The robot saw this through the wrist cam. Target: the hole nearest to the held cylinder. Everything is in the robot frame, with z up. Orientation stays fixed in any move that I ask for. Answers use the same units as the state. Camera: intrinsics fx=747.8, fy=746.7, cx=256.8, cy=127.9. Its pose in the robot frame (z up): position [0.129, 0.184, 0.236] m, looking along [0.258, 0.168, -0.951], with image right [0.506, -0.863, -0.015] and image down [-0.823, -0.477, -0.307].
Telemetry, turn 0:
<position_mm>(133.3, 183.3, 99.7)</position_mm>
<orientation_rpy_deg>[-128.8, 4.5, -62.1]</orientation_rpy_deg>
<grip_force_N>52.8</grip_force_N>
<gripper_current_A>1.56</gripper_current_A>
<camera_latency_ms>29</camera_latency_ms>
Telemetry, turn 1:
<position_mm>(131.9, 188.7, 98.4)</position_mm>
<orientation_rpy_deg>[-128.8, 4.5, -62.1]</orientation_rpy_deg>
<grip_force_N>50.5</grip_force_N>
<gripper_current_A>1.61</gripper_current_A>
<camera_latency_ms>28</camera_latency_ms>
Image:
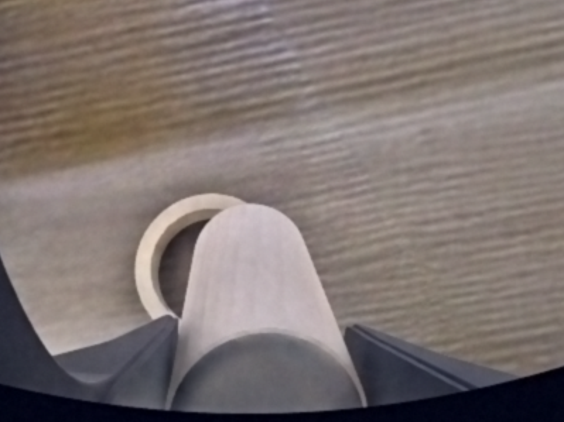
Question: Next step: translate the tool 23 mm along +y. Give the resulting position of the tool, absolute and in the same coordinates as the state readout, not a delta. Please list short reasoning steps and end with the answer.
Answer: Now at (131.9, 188.7, 98.4)
Move by (0.0, 23.0, 0.0)
x: 131.9 + 0.0 = 131.9
y: 188.7 + 23.0 = 211.7
z: 98.4 + 0.0 = 98.4
Answer: (131.9, 211.7, 98.4)
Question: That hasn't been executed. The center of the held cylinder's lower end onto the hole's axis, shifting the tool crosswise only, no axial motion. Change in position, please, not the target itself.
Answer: (-6.4, 9.7, 0.0)
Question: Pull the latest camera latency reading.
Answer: 28 ms
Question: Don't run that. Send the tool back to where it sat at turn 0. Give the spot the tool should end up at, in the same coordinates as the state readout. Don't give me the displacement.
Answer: (133.3, 183.3, 99.7)
